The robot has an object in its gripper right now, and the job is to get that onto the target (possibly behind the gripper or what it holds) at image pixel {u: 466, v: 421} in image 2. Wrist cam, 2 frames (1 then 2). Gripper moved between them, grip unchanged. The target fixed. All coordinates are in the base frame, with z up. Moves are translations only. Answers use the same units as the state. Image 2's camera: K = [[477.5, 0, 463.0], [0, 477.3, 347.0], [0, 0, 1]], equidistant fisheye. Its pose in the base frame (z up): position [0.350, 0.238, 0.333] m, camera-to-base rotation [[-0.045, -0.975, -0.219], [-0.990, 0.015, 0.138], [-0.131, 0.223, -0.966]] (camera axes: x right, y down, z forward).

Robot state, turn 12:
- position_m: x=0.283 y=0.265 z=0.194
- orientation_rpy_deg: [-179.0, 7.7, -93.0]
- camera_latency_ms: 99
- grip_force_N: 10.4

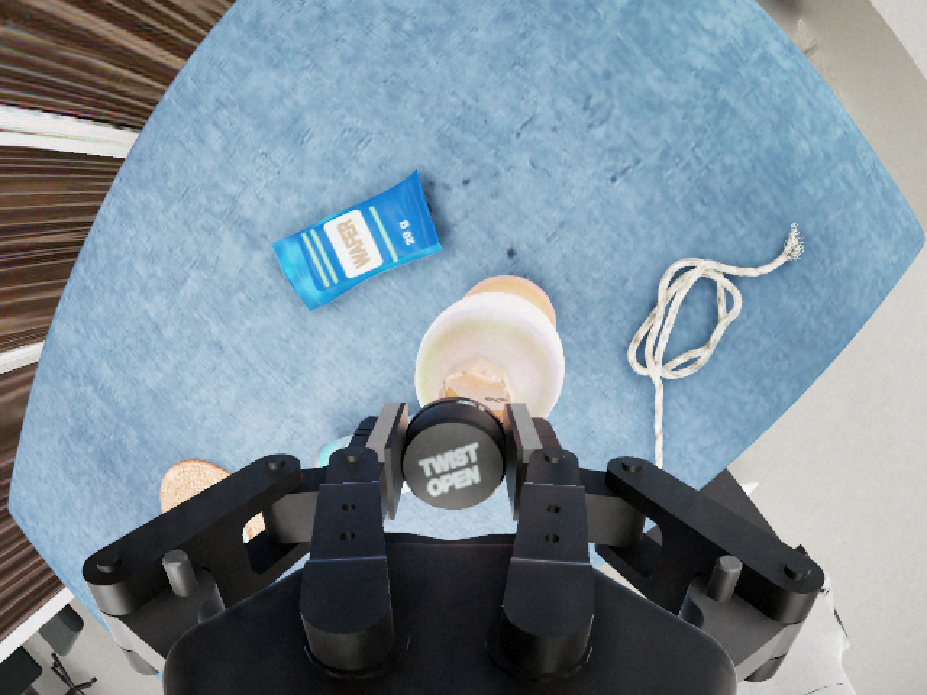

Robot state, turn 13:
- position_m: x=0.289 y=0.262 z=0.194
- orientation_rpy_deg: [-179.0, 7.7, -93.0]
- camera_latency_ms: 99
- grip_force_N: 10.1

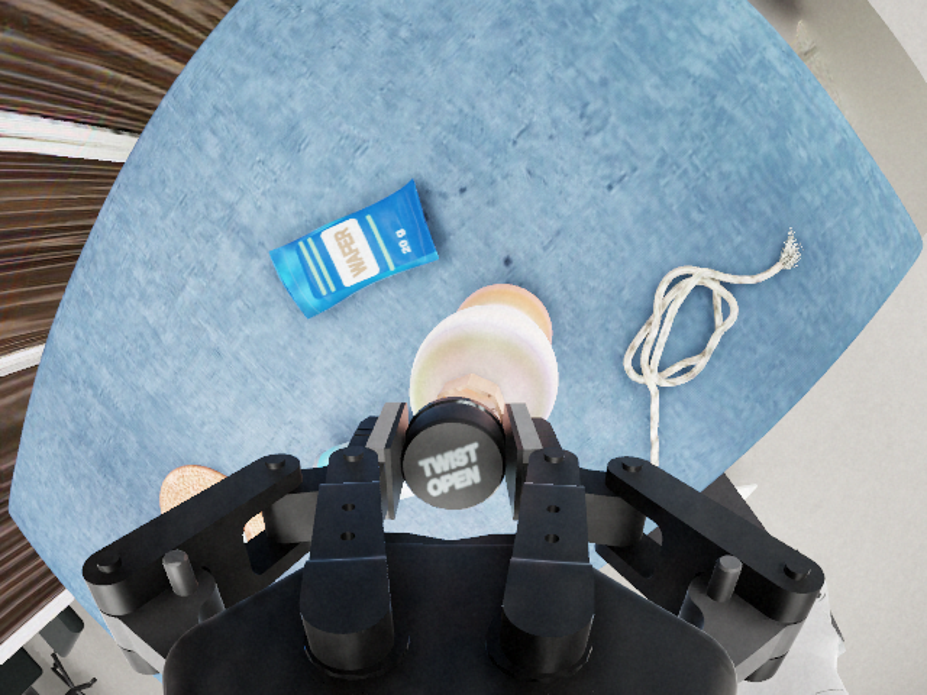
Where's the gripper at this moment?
x=0.289 y=0.262 z=0.194

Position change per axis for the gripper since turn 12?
x=0.006 y=-0.003 z=0.000

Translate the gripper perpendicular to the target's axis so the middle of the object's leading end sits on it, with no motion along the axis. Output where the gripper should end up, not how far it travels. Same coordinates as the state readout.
x=0.291 y=0.260 z=0.194
